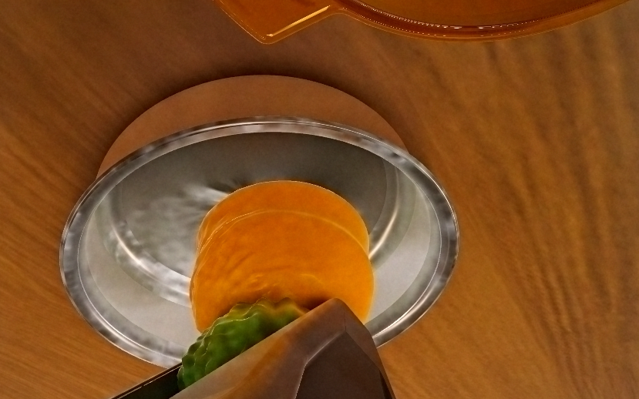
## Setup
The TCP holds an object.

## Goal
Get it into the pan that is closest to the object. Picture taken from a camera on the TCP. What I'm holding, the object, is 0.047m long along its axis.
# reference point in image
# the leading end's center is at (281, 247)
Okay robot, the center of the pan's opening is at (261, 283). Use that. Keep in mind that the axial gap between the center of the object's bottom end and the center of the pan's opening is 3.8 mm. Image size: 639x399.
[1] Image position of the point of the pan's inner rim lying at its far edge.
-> (273, 374)
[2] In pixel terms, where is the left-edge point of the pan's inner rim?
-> (80, 301)
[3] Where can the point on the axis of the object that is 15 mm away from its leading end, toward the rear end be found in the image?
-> (282, 297)
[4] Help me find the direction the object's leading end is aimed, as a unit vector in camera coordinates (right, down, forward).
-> [0.03, -0.68, 0.74]
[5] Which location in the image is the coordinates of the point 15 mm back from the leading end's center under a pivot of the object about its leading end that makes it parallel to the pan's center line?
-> (288, 302)
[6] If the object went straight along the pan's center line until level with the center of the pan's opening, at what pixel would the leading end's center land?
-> (280, 235)
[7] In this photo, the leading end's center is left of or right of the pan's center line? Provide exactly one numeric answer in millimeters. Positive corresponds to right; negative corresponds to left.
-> 5.5
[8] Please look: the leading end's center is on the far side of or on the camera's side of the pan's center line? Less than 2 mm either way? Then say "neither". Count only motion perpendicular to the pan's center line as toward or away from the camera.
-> Camera's side
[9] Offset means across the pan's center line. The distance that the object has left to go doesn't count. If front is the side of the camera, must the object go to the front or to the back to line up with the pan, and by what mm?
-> To the back, 16.8 mm.
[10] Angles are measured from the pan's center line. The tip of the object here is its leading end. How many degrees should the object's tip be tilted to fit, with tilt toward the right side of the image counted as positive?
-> -5°
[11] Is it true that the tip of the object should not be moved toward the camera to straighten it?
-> No
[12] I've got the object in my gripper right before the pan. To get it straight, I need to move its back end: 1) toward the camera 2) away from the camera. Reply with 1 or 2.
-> 2
